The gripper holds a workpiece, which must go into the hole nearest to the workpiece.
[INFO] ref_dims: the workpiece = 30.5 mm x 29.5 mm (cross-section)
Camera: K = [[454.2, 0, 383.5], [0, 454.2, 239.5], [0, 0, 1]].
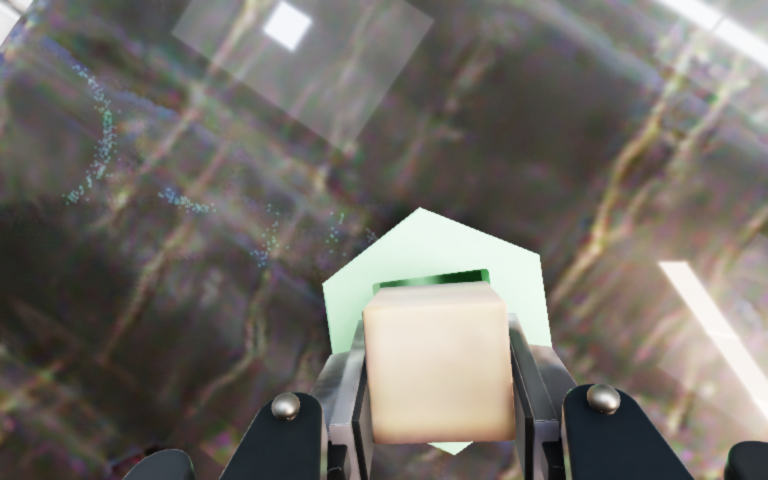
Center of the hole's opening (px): [437, 332]
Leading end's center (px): [436, 335]
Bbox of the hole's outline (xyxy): [371, 268, 504, 394]
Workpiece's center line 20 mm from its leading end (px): [437, 355]
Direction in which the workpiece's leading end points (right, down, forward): [0.11, -0.03, 0.99]
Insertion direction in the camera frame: [0.09, -0.03, 1.00]
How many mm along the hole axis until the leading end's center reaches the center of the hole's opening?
Can't tell exactly when looking along the axis: about 0 to 13 mm. A side view would help.
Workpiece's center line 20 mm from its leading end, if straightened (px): [439, 355]
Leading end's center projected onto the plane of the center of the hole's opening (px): [436, 333]
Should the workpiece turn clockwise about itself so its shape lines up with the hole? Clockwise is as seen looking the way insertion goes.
No
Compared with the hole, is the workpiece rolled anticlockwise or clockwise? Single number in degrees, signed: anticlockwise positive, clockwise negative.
-3.7
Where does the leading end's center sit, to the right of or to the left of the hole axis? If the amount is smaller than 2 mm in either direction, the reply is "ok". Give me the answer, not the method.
ok
